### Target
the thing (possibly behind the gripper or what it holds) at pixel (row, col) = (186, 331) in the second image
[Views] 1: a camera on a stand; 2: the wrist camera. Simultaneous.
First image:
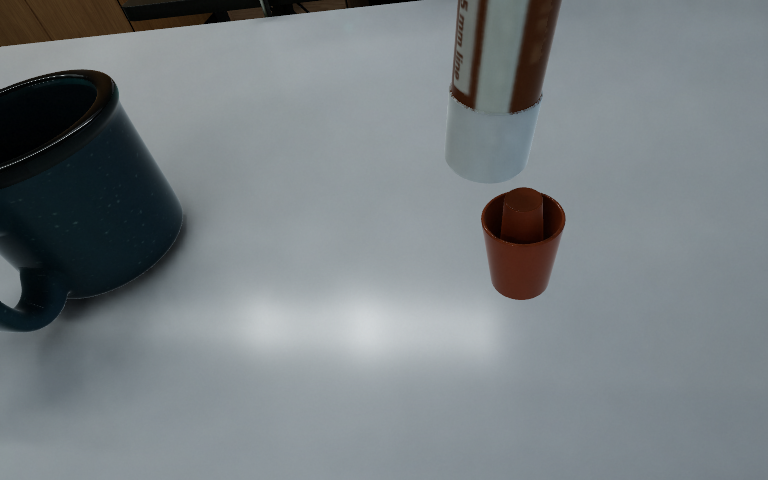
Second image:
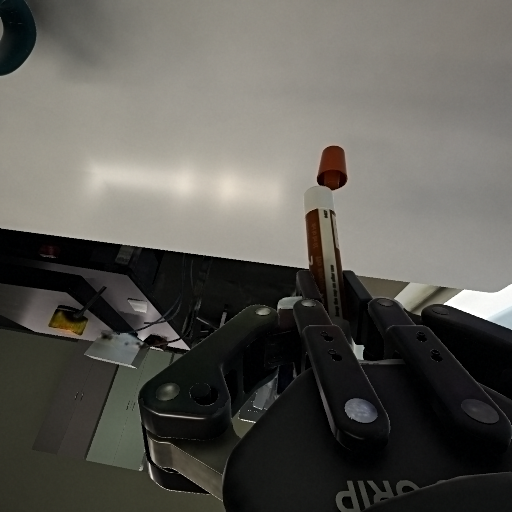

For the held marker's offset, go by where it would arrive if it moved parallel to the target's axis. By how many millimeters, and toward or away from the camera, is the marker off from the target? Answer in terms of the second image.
3 mm toward the camera.
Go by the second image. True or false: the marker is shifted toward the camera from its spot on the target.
True
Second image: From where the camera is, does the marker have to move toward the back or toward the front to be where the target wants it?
back
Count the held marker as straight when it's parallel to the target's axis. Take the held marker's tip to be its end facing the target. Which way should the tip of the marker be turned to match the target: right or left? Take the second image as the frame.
Right
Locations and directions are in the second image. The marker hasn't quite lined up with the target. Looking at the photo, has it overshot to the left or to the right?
It has overshot to the left.
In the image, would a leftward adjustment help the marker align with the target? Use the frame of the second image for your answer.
No
